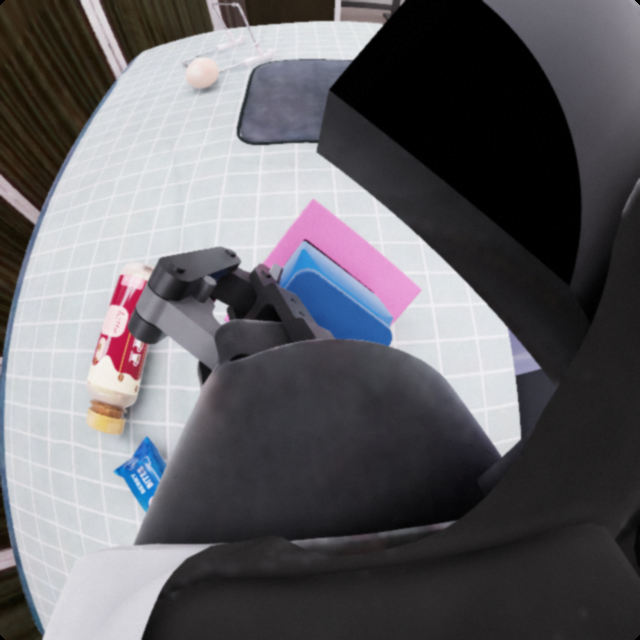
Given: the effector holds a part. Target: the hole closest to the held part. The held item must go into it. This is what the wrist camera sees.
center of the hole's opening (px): x=313, y=301
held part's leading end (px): x=313, y=306
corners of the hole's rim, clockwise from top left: x=304, y=238, x=375, y=293, x=320, y=357, x=250, y=310
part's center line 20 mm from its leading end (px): x=314, y=317
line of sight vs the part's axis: 19 degrees
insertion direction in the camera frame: [-0.07, -0.36, 0.93]
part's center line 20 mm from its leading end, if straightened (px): x=314, y=317
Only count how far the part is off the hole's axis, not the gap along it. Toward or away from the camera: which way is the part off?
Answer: Toward the camera
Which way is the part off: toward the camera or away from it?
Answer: Toward the camera, 4.0 mm.
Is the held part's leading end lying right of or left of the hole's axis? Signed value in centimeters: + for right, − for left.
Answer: -0.05
